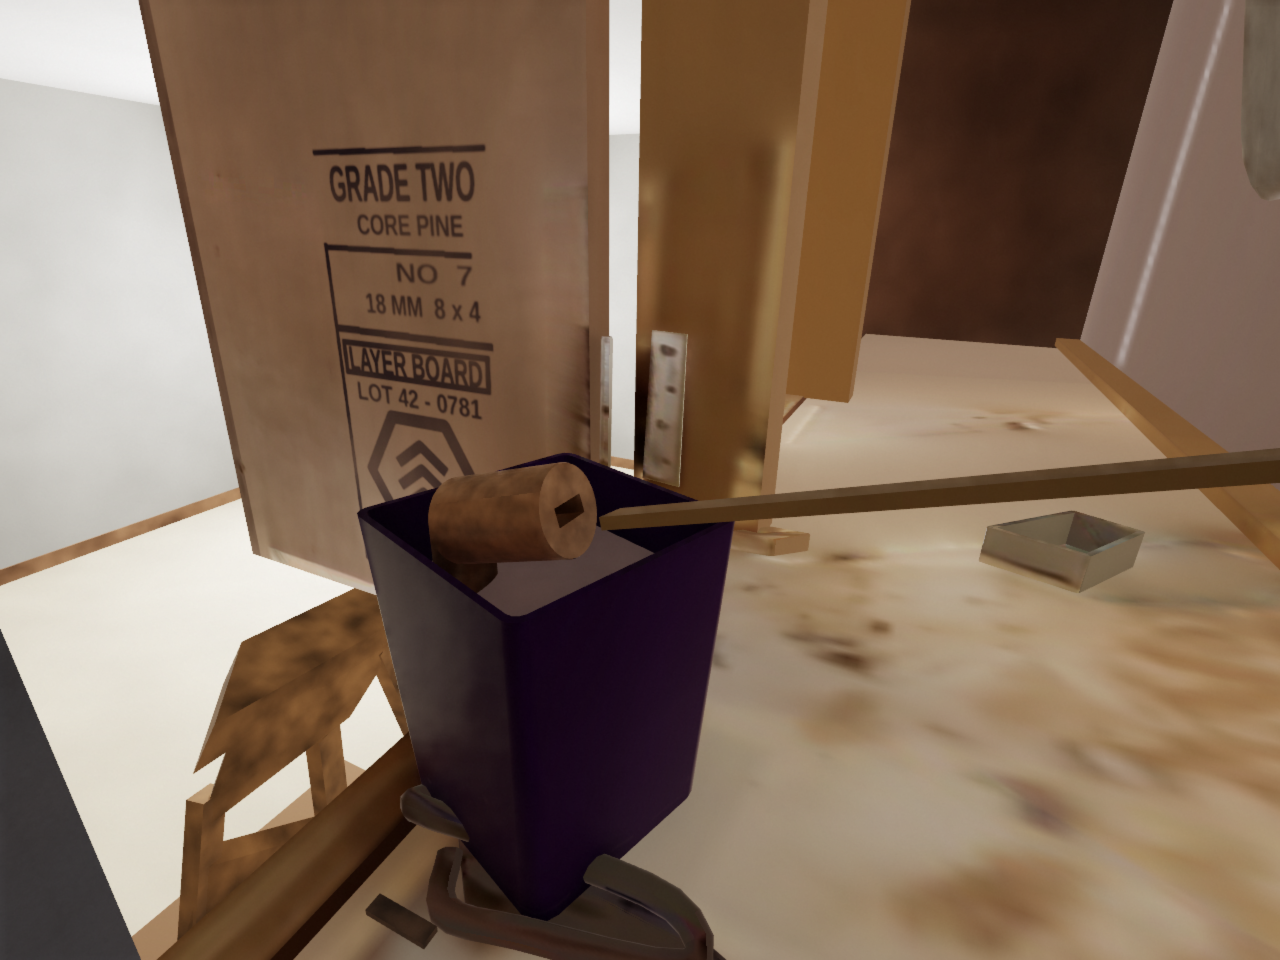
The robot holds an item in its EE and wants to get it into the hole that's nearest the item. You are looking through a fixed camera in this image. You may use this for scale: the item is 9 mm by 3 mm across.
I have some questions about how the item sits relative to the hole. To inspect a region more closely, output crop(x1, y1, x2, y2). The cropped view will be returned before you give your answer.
crop(500, 390, 760, 650)
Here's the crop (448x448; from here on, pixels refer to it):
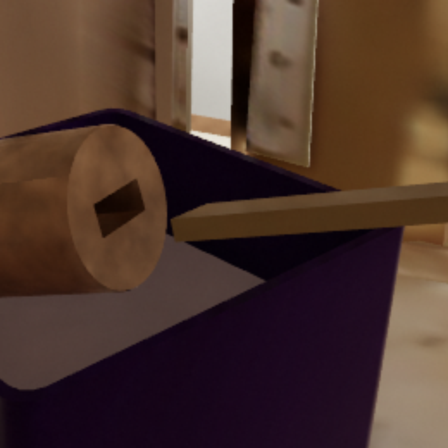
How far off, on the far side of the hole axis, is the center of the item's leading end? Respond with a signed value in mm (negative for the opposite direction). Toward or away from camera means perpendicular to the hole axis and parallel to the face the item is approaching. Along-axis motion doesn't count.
-1
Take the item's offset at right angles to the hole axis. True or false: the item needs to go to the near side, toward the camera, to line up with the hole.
False
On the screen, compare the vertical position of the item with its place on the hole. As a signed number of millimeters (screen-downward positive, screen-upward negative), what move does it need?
-3 mm
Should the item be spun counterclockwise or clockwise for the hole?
Counterclockwise
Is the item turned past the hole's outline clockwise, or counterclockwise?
clockwise
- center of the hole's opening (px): (120, 207)
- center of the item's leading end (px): (191, 222)
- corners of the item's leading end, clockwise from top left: (170, 219), (207, 203), (211, 225), (174, 242)
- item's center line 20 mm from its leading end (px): (329, 211)
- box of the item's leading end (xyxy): [170, 203, 211, 242]
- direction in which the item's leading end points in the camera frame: [-0.85, 0.10, 0.51]
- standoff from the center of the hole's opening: 12 mm
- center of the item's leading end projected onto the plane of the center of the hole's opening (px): (117, 228)
